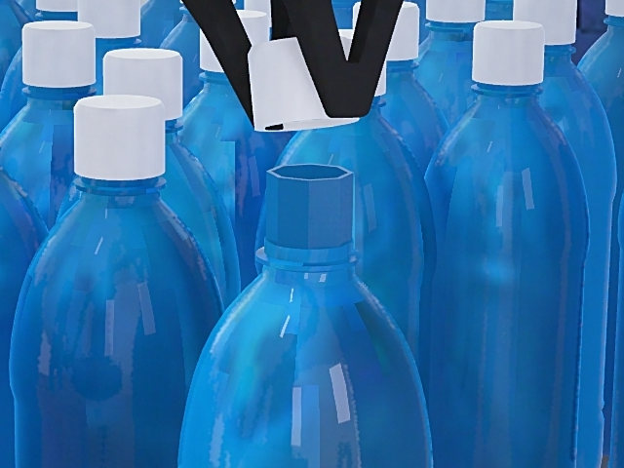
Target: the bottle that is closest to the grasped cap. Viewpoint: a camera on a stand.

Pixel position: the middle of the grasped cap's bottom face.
(306, 124)
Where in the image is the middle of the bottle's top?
(310, 171)
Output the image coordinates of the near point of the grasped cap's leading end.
(305, 119)
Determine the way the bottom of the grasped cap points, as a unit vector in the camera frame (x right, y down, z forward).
[0.10, 0.99, -0.04]
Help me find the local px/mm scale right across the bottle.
3.4
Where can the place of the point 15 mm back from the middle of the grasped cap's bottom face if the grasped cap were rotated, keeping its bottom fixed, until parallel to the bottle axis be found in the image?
(307, 73)
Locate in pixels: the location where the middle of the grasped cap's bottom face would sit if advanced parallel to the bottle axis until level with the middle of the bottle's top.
(306, 172)
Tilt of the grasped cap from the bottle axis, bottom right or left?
right
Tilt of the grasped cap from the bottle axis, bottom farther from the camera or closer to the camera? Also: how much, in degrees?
16 degrees closer
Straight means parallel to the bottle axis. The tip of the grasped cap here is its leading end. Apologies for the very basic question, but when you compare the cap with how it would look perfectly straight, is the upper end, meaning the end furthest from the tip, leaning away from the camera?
Yes
